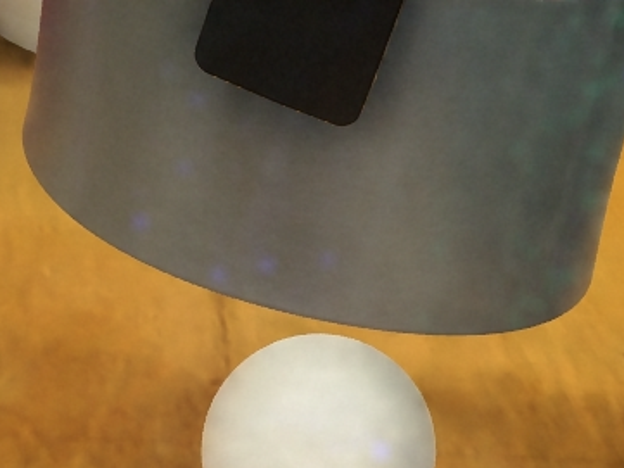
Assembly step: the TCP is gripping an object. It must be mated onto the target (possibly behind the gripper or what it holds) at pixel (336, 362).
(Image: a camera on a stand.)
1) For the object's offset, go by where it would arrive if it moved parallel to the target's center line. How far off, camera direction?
1.2 mm too close to the camera.
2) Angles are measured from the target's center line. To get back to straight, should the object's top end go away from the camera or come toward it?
Toward
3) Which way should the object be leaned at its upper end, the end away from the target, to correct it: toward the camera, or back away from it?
Toward the camera
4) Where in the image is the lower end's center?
x=313, y=193
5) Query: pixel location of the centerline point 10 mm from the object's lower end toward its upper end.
x=328, y=132
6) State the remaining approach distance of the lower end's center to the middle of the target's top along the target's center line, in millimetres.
32.1 mm
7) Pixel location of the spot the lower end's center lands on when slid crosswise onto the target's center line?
x=369, y=199
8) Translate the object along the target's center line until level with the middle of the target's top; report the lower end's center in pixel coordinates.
x=284, y=356
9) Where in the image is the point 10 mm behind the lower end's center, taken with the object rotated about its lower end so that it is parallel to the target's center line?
x=323, y=137
